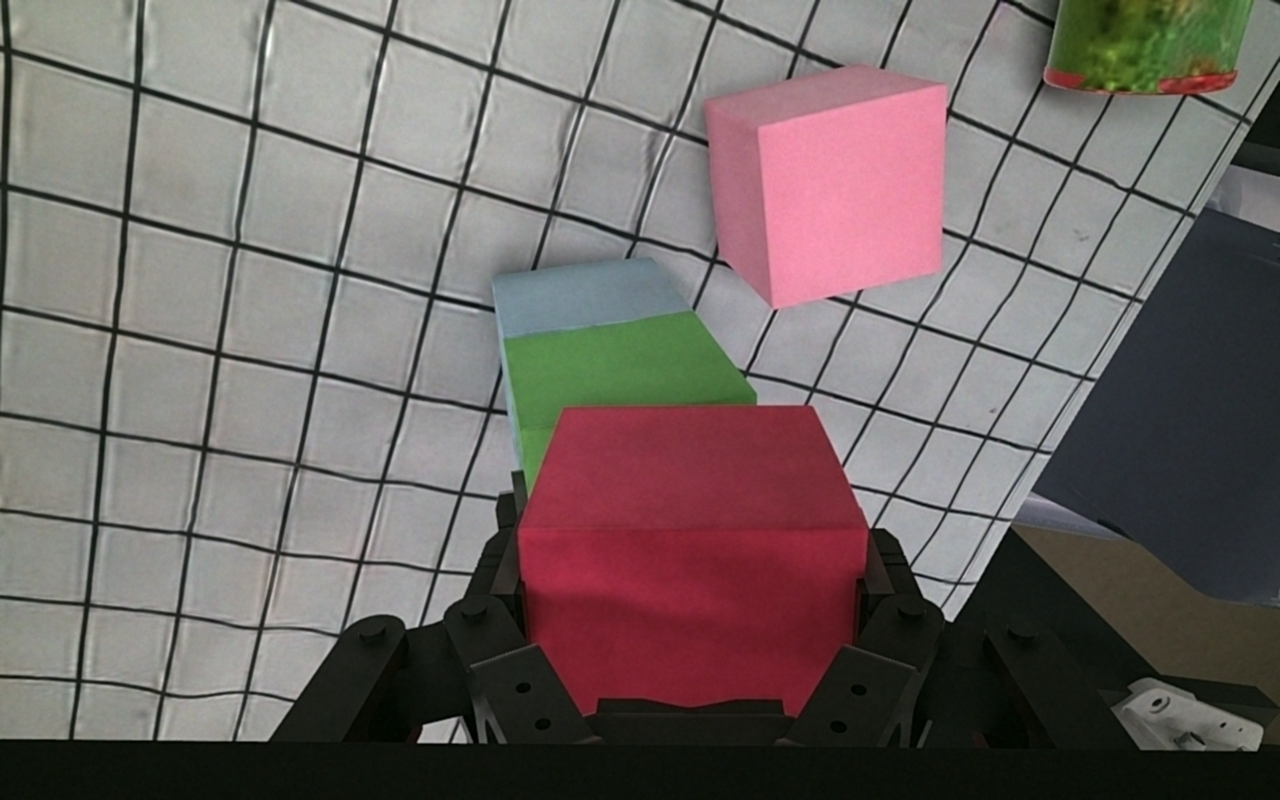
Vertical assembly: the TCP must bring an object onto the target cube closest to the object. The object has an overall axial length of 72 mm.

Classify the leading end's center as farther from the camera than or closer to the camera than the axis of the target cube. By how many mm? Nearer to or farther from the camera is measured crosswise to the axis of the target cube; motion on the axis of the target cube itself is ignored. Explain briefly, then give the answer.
Leading end at (688, 517), target cube at (647, 507)
Gap along the axis ≈ 16.4 mm
Pushed straight on, it lands at (674, 486)
Its miss has a component of 8.7 px closer to the camera
Scale that way ≈ 2.56 px/mm
Offset = 8.7 / 2.56 = 3.4 mm
So: 3.4 mm closer
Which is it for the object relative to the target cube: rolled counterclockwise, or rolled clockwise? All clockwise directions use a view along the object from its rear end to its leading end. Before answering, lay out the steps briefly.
Across its leading end, its midline runs from (569, 517) to (808, 516)
Matched to the target cube, that would run from (570, 521) to (808, 513)
So it's rolled about 2° clockwise
So: clockwise
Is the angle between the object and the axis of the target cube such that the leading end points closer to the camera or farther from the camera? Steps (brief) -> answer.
Leading end at (688, 517)
50 mm back along its center line: (688, 615)
If it were straight, that would be at (743, 637)
The difference has a component of 34.1 px closer to the camera
At about 2.97 px/mm, that's 34.1 / 2.97 = 11.5 mm
Its rear end leans asin(11.5 / 50) = 13° that way, so its leading end points farther from the camera
So: farther
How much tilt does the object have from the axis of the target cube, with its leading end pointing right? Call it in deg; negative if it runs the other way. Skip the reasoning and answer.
+12
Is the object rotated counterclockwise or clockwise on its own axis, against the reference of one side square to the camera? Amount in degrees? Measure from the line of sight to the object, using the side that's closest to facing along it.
0°
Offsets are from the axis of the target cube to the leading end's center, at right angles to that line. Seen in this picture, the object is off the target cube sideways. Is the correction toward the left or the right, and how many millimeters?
Toward the left, 10.1 mm
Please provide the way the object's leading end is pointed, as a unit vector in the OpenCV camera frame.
[0.05, -0.34, 0.94]
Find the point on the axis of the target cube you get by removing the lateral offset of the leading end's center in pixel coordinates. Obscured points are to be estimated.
(660, 538)
